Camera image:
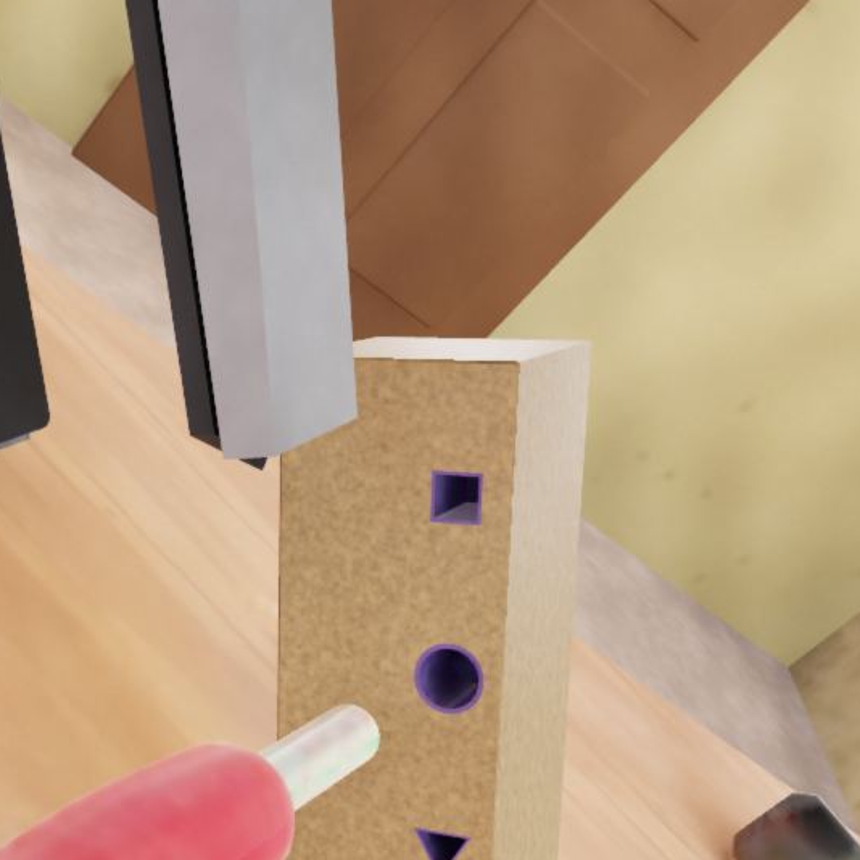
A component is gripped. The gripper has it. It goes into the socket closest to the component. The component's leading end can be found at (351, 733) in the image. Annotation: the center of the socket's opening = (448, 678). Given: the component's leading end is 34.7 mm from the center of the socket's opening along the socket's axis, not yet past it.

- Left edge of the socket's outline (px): (418, 674)
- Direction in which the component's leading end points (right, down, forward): [0.52, -0.22, 0.83]
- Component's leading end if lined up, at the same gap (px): (358, 748)
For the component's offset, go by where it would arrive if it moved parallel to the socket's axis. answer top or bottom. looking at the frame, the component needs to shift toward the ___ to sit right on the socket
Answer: bottom
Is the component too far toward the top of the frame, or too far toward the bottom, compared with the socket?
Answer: Too far toward the top
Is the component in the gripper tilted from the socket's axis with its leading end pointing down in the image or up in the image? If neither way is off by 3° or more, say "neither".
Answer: neither
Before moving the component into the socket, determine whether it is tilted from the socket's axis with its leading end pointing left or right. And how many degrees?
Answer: Right, 1°
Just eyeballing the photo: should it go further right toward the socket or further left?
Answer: It should go further right.
